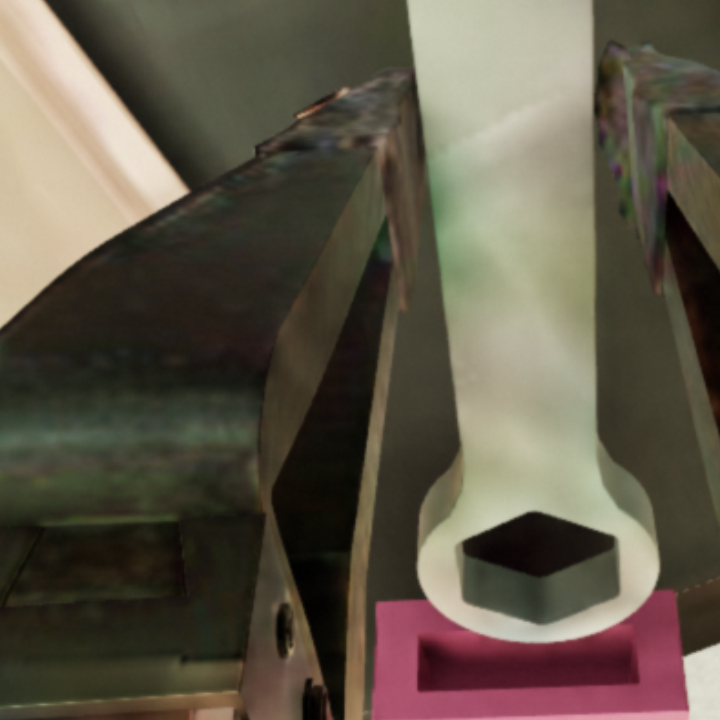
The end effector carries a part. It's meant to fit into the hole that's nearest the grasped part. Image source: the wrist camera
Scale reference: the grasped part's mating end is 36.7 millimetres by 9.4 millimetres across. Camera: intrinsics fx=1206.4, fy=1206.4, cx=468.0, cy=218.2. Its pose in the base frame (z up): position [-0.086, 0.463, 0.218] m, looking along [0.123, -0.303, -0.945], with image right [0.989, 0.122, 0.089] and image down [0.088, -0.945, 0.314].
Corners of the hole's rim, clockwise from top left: (418, 632), (634, 624), (639, 684), (417, 692)
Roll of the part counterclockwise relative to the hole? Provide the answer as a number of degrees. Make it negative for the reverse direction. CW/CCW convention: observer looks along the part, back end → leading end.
0
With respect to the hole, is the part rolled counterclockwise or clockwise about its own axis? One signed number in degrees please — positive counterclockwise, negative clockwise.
0
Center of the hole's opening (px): (526, 657)
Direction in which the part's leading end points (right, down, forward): [0.07, 0.80, 0.60]
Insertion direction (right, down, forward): [0.08, 0.63, 0.77]
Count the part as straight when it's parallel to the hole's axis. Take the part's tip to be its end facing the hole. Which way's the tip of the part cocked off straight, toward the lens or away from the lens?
Toward
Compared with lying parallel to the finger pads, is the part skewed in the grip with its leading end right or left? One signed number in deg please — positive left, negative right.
0
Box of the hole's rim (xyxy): [417, 624, 639, 692]
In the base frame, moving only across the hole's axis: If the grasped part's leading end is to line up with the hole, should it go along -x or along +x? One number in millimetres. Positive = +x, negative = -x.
-3
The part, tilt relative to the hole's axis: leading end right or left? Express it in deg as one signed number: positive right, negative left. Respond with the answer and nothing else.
-1
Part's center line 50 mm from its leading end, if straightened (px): (528, 475)
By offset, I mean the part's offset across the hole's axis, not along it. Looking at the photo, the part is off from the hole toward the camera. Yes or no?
No
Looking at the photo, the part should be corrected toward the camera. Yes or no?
Yes
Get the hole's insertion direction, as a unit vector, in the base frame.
[0.23, -0.82, -0.52]
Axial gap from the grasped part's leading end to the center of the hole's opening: 12 mm
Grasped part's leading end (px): (542, 618)
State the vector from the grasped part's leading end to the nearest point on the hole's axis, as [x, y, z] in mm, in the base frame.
[-3.0, -1.7, 1.4]
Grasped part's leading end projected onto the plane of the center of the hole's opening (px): (544, 645)
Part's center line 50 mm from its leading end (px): (529, 401)
